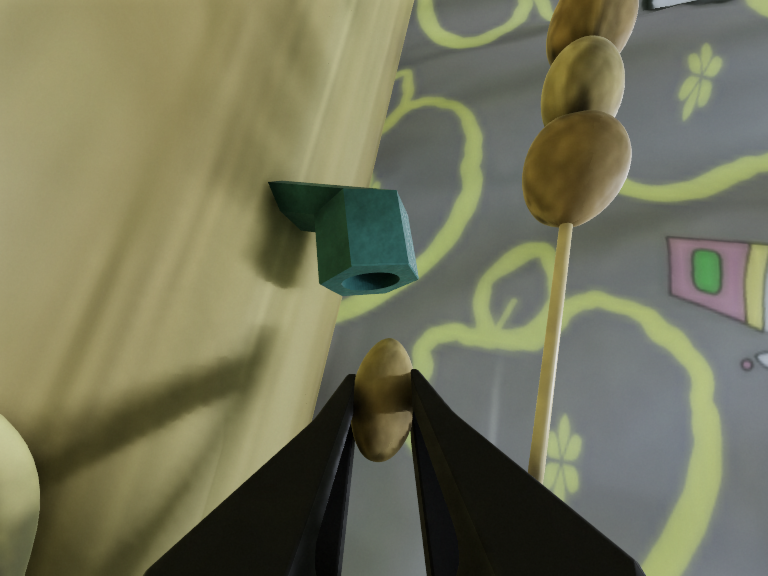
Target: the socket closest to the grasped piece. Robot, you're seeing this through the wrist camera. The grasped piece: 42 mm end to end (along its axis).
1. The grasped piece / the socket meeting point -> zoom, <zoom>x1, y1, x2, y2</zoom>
<zoom>250, 180, 560, 490</zoom>
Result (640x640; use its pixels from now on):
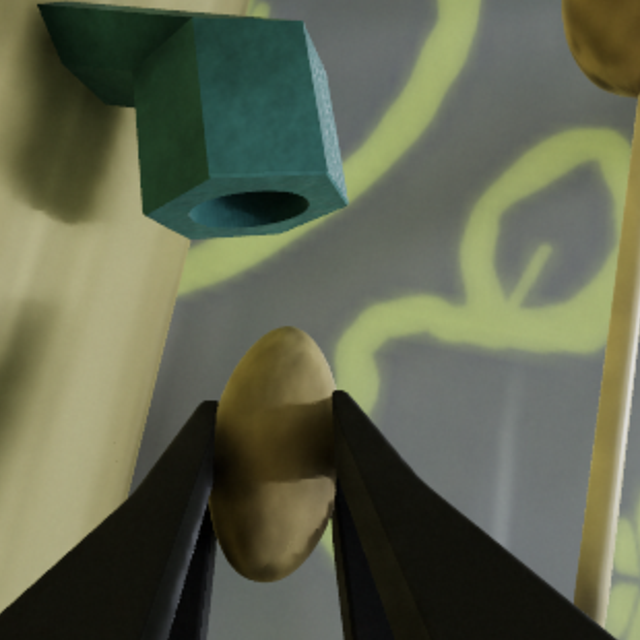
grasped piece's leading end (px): (290, 327)
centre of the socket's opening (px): (250, 210)
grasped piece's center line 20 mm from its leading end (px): (278, 436)
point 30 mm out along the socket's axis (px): (270, 367)
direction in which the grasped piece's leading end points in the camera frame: [0.12, -0.87, 0.48]
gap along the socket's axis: 22.9 mm
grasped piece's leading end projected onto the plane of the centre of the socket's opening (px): (275, 215)
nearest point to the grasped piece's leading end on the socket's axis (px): (265, 328)
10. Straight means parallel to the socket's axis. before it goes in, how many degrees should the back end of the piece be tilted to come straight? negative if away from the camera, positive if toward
-12.8°
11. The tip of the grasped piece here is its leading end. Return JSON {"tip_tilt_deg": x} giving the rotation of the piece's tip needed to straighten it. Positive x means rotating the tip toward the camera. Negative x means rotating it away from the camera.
{"tip_tilt_deg": 12.8}
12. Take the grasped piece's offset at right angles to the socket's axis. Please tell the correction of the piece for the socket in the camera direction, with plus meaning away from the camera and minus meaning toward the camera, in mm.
-4.9 mm
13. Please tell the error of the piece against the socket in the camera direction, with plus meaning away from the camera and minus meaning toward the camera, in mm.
+4.9 mm
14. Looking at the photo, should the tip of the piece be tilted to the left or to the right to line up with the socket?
To the left.
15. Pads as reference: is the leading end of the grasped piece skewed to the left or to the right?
right
